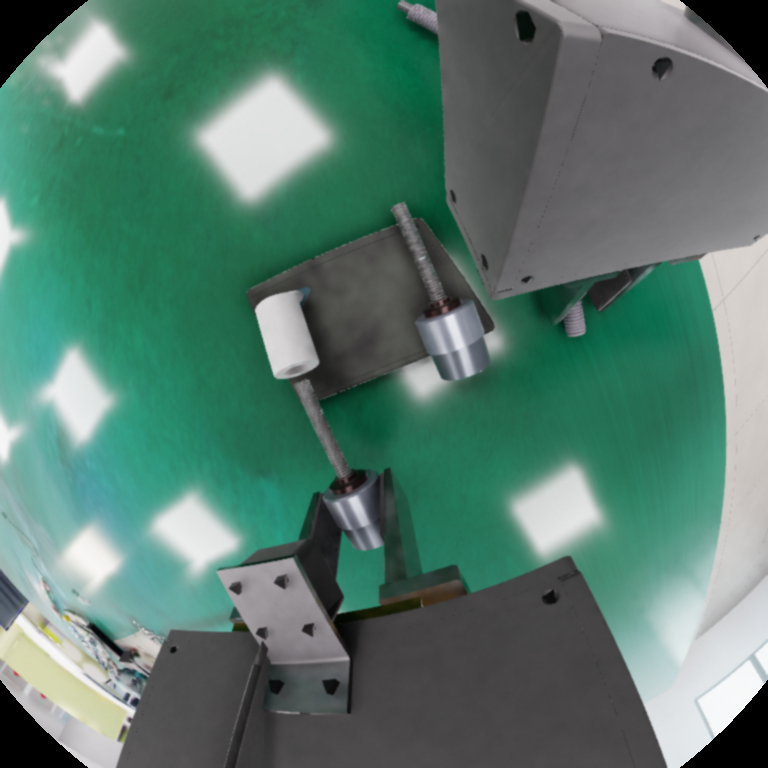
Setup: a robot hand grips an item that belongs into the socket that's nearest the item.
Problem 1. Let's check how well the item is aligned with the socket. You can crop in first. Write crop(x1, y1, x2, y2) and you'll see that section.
crop(250, 340, 350, 440)
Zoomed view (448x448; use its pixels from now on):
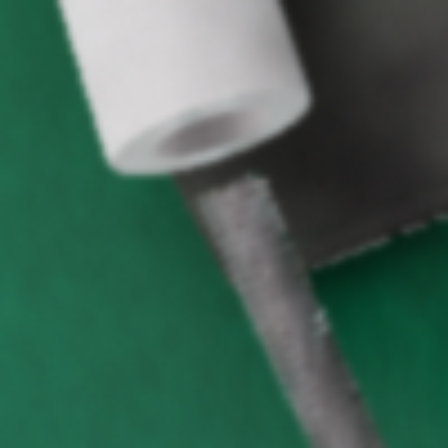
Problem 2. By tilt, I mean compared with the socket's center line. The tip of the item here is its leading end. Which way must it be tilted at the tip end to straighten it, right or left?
right
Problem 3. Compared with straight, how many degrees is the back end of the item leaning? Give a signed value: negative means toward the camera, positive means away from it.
+14°
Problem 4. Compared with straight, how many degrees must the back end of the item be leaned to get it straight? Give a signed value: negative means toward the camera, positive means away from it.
-14°
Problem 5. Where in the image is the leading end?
[228, 184]
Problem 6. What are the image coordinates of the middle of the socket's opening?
[211, 133]
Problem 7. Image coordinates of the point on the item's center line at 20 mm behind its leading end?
[303, 350]
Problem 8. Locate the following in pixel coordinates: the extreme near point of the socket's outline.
[205, 117]
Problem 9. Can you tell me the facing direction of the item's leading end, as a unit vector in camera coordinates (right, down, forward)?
[-0.39, -0.91, -0.12]
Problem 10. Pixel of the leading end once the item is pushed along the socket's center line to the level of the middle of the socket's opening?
[210, 133]
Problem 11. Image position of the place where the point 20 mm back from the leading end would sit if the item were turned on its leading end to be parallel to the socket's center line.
[287, 357]
